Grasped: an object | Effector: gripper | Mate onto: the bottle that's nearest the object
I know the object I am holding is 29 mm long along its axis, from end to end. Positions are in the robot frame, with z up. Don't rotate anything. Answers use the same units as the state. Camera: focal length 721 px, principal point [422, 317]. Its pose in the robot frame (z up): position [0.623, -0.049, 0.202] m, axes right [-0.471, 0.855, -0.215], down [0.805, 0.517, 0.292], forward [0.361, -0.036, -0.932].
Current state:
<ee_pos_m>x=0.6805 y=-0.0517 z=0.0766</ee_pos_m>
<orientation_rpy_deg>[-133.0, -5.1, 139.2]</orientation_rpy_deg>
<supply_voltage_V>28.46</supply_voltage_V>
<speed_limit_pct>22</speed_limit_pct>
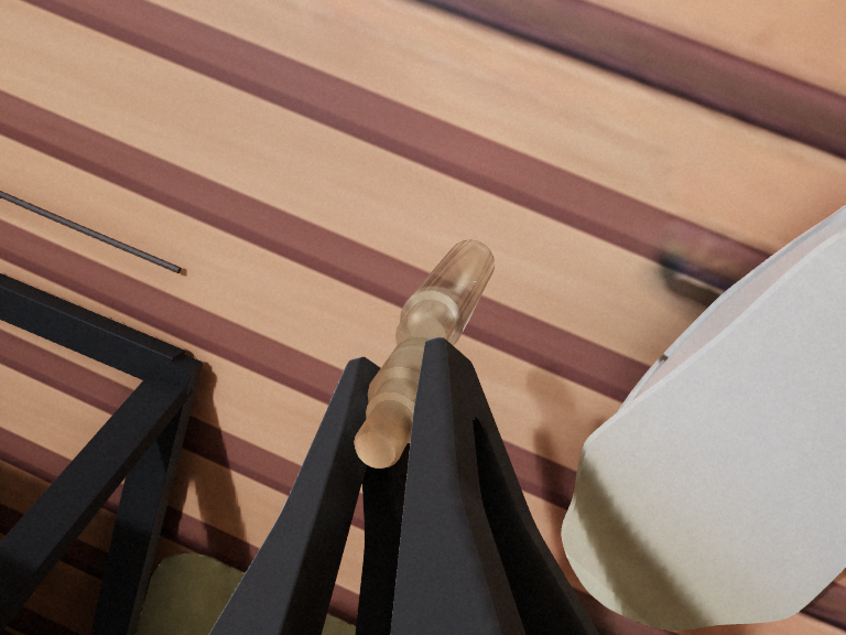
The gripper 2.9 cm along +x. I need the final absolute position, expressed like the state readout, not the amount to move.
x=0.7095 y=-0.0517 z=0.0766

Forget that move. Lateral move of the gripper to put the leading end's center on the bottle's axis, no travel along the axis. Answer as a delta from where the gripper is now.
x=-0.0037 y=-0.0036 z=0.0000
